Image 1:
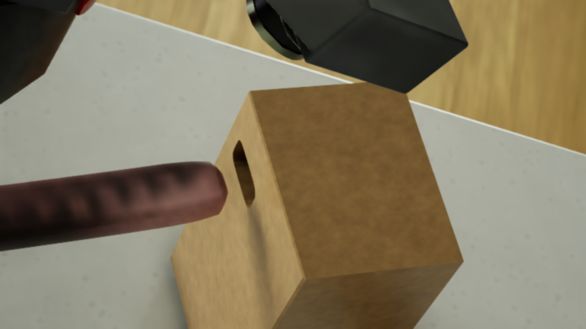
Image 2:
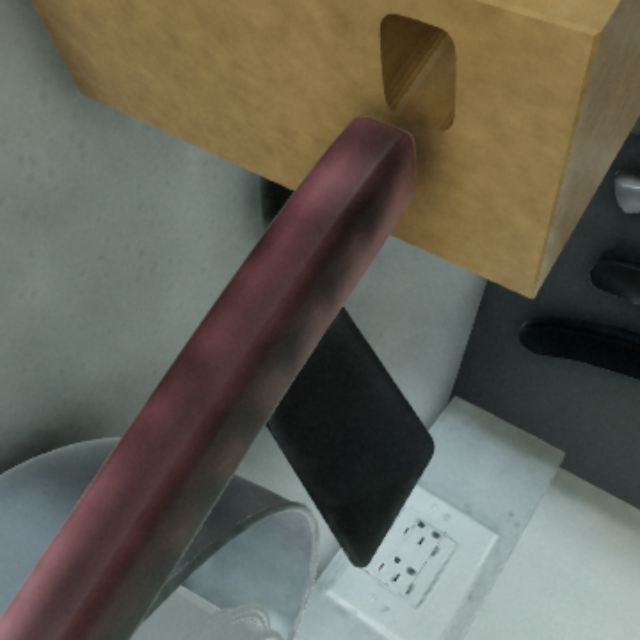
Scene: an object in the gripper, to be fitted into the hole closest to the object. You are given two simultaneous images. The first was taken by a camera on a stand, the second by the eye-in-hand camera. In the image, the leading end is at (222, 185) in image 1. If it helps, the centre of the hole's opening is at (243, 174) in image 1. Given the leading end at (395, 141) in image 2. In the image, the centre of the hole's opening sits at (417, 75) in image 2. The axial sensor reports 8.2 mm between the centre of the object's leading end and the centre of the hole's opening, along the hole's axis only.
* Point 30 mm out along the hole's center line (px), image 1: (150, 182)
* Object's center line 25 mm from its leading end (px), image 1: (145, 199)
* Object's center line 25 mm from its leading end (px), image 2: (293, 288)
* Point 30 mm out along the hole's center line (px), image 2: (298, 246)
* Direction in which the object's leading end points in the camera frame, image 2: [0.58, -0.79, 0.22]
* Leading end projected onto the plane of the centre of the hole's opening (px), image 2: (425, 97)
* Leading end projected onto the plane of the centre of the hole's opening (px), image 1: (248, 183)
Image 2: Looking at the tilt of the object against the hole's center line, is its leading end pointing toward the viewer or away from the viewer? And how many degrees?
4° toward
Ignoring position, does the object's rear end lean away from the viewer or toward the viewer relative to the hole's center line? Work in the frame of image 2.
Away
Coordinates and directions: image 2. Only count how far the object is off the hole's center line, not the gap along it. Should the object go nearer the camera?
Yes
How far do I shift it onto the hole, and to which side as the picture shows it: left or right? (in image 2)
2.6 mm to the left
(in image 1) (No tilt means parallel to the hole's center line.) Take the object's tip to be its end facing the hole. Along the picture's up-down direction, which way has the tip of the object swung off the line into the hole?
Upward
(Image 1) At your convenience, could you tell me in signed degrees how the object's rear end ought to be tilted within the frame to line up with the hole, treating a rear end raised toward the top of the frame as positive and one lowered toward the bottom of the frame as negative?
+4°
